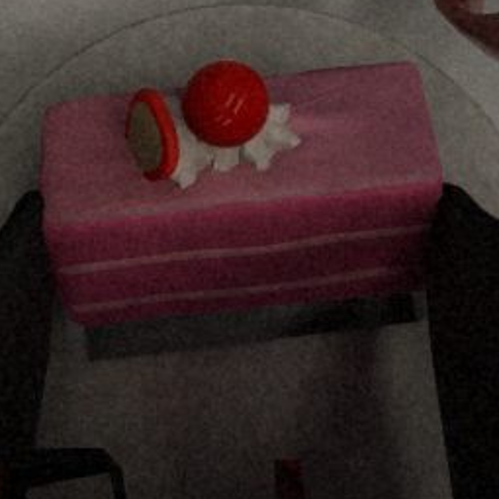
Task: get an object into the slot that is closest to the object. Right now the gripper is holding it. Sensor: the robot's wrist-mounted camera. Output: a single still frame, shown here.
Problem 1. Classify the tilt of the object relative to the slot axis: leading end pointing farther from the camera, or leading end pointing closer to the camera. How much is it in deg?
Closer, 11°
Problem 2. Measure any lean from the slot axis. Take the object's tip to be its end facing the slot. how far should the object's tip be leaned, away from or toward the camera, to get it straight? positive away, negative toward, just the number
+11°
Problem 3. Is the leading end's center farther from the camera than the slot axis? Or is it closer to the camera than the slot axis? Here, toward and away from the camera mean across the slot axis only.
Farther
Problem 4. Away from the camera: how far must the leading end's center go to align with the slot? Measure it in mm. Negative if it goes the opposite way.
-2.4
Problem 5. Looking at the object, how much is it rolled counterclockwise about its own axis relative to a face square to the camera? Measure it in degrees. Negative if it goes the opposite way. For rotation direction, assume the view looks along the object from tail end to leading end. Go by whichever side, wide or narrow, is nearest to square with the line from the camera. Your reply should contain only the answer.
-2
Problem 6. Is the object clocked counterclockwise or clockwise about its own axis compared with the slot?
Clockwise
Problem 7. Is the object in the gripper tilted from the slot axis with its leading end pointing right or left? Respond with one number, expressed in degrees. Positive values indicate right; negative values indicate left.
3
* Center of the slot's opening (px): [244, 263]
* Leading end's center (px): [244, 244]
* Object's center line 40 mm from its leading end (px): [225, 119]
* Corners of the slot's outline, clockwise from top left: [59, 214], [406, 166], [441, 317], [66, 375]
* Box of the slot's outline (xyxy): [59, 166, 441, 375]
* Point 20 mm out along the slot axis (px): [242, 228]
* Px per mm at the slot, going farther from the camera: 5.1
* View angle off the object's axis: 30°
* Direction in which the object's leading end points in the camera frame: [0.04, 0.65, 0.76]
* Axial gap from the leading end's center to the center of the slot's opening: 4.1 mm
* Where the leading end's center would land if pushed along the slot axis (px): [244, 251]
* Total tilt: 11°
